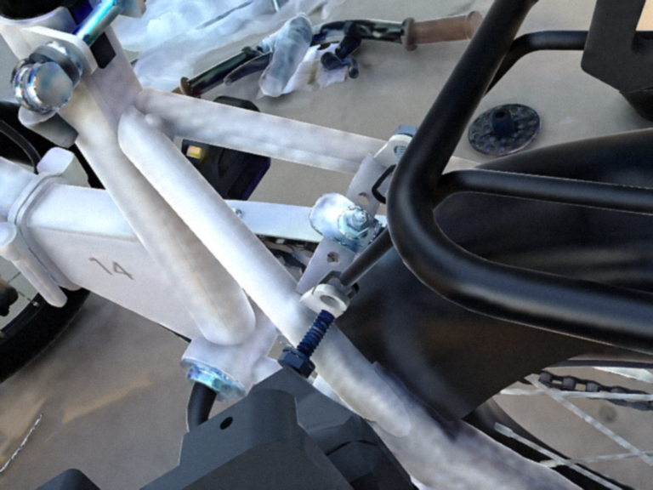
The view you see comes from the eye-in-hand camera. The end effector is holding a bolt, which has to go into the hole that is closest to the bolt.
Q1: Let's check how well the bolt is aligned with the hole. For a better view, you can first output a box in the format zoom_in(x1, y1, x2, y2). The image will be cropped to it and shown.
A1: zoom_in(220, 290, 360, 430)
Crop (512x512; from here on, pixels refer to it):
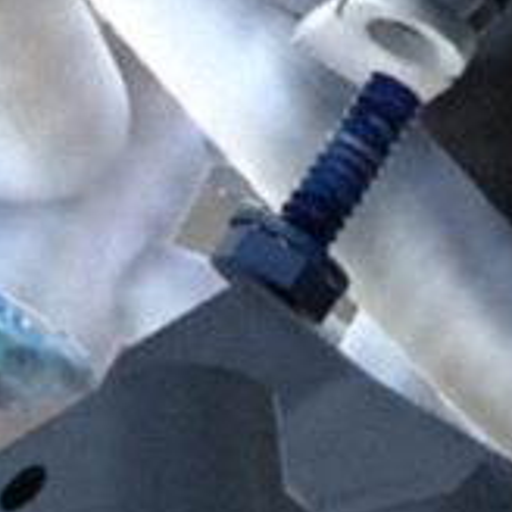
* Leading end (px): (396,90)
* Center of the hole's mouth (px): (402,41)
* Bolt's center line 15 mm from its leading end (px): (305,228)
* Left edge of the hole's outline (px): (366,23)
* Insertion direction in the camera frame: [0.41, -0.78, 0.48]
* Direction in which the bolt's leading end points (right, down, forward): [0.53, -0.75, 0.40]
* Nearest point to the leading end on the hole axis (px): (385,76)
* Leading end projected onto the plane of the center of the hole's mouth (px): (413,56)
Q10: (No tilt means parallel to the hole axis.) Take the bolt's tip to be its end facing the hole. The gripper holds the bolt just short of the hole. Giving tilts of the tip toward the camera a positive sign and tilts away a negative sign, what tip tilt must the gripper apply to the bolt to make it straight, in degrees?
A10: -5°
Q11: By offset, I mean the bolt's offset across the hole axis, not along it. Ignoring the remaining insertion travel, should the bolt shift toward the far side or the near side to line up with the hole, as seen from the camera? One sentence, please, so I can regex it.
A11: It should shift toward the near side.
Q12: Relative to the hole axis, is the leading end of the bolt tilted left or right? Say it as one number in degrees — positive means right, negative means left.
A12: 7
